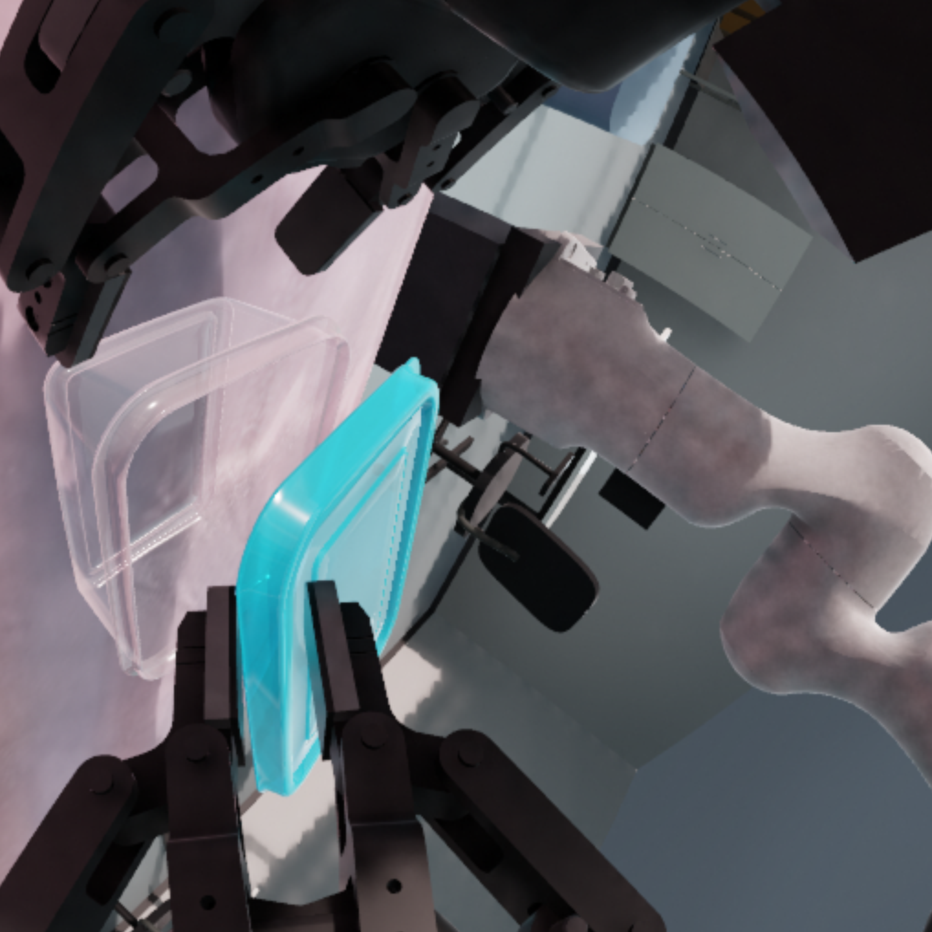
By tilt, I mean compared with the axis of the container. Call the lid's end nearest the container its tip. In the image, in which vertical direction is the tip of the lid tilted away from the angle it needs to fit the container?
Down
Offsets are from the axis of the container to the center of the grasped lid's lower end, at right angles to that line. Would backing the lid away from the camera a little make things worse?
Yes
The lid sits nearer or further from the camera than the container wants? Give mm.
Further, 5.8 mm.
